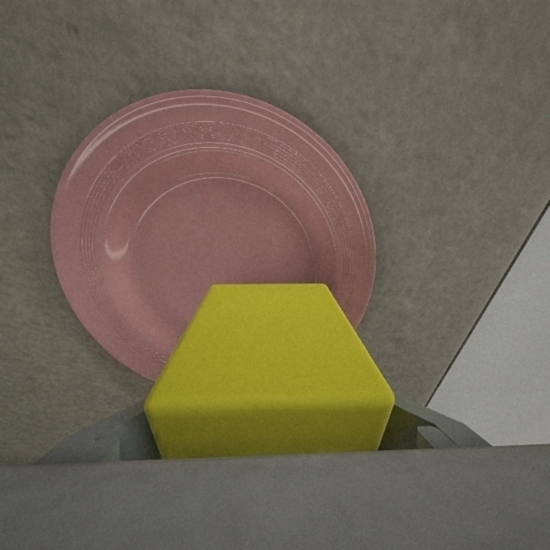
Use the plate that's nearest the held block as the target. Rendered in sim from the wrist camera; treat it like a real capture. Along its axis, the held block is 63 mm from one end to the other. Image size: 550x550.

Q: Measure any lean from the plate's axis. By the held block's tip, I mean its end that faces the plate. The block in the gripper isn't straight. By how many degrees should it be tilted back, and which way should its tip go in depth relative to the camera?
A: 3°, tip away from the camera

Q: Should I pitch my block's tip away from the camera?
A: Yes.

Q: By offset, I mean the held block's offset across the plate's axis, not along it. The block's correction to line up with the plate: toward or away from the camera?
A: Toward

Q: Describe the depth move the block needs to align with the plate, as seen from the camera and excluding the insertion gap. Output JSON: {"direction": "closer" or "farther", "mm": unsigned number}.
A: {"direction": "closer", "mm": 11}

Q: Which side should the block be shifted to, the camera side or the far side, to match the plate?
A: The camera side, 11 mm.

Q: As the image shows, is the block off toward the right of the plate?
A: Yes

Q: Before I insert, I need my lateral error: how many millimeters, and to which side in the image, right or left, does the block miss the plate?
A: 35 mm, right

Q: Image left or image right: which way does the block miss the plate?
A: Image right
